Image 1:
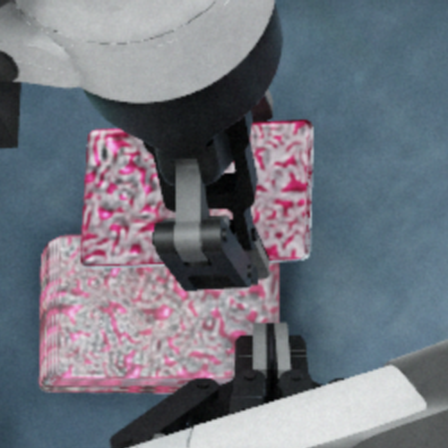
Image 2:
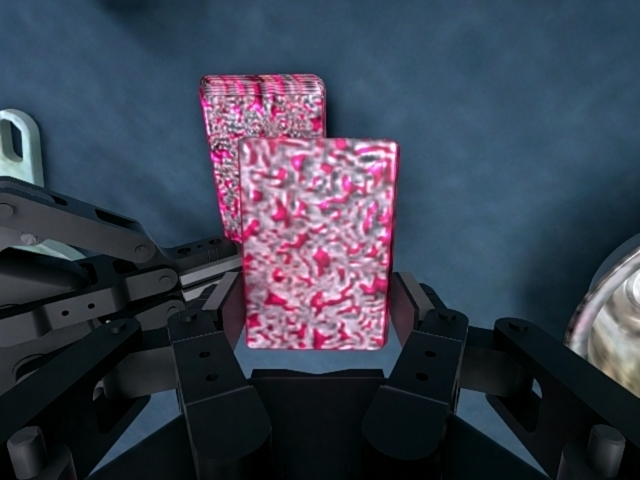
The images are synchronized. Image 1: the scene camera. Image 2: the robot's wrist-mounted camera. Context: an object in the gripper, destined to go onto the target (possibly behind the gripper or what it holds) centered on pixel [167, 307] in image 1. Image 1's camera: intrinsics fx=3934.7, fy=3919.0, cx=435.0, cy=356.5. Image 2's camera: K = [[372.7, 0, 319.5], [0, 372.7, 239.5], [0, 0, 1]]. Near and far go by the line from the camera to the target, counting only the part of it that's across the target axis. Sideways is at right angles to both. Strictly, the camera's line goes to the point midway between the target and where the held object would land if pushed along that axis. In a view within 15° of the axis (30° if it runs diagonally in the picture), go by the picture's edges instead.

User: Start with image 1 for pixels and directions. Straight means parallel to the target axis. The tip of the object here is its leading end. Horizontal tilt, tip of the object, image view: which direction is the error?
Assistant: Right

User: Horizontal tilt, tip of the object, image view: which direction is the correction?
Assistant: Left

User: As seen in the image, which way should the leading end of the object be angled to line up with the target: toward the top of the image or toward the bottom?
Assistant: top

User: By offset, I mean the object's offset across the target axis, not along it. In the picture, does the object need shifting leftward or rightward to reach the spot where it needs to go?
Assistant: It needs shifting leftward.

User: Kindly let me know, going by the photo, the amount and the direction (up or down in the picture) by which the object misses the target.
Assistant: Up, 33.7 mm

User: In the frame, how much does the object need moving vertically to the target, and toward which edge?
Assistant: 33.7 mm, toward the bottom edge

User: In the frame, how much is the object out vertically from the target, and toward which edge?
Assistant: 33.7 mm, toward the top edge
